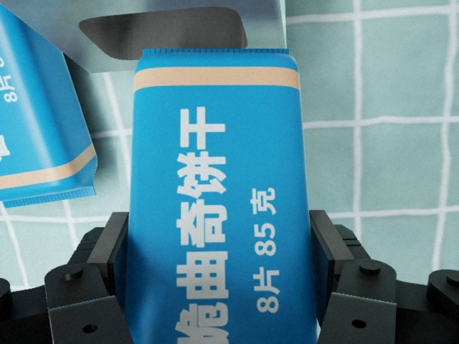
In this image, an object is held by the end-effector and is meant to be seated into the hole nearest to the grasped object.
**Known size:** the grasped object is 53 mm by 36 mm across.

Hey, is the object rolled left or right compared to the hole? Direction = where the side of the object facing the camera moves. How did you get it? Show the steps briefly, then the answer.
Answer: Across its leading end, its midline runs from (147, 49) to (284, 49)
Matched to the hole, that would run from (150, 56) to (284, 41)
So it's rolled about 11° right
Final answer: Right
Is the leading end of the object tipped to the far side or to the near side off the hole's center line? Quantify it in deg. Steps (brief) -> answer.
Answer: If it were straight, the object would be seen about 67° from end-on
It's seen about 59° from end-on
Its rear end leans 67 - 59 = 8° to the near side, so its leading end points to the far side
Final answer: Far side, 8°
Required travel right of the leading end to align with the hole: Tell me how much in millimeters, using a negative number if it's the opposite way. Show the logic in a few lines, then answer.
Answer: Leading end at (216, 49), hole at (167, 36)
Gap along the axis ≈ 4.2 mm
Pushed straight in, it lands at (216, 37)
Its miss has a component of 49.0 px right
Scale that way ≈ 2.88 px/mm
Offset = 49.0 / 2.88 = 17.0 mm
Final answer: -17.0
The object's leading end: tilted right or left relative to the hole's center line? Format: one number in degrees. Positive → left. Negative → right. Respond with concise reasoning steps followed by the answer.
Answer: Leading end at (216, 49)
50 mm back along its center line: (218, 187)
If it were straight, that would be at (218, 191)
The difference has a component of 0.6 px left
At about 3.06 px/mm, that's 0.6 / 3.06 = 0.2 mm
Its rear end leans asin(0.2 / 50) = 0° that way
Final answer: 0
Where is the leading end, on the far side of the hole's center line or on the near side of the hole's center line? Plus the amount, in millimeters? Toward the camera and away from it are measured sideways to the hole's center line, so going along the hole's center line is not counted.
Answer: Far side, 0.3 mm
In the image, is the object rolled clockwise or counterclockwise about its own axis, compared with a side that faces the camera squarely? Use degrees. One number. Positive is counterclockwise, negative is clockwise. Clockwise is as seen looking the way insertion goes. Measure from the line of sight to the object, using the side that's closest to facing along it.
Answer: -1
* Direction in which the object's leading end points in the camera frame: [-0.02, -0.96, 0.29]
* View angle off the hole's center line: 66°
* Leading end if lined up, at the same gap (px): (167, 48)
